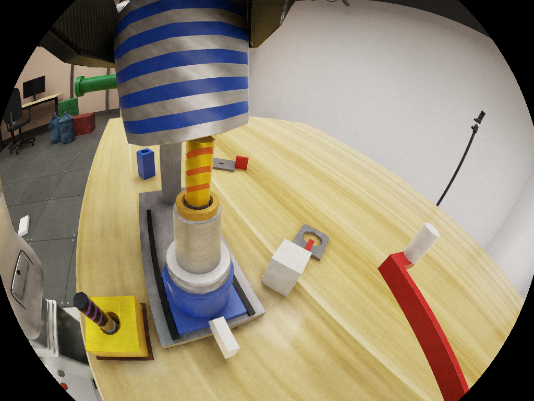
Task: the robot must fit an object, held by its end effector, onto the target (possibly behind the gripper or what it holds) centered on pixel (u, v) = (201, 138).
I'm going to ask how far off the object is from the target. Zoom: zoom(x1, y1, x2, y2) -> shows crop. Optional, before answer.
zoom(100, 0, 280, 180)
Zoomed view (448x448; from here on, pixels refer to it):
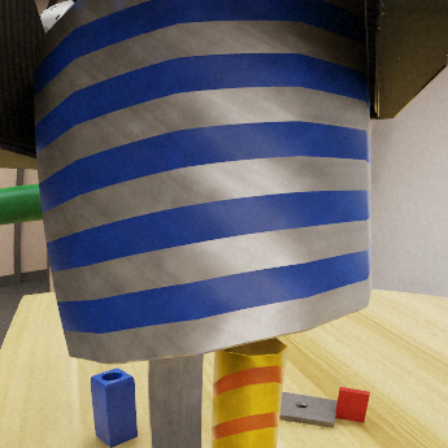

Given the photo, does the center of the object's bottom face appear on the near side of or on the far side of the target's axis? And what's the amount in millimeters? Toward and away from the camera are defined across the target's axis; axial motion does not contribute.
Near side, 4 mm

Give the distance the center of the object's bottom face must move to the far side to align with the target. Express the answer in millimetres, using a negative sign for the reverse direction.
4

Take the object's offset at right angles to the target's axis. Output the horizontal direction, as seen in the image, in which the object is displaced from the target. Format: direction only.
left
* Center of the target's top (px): [251, 343]
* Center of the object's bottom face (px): [219, 308]
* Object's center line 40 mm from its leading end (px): [204, 54]
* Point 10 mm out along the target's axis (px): [258, 285]
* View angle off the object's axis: 79°
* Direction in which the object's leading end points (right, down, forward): [-0.01, 0.81, 0.59]
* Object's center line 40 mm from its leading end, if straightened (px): [265, 50]
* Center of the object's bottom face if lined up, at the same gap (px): [256, 304]
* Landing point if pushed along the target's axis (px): [216, 349]
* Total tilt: 13°
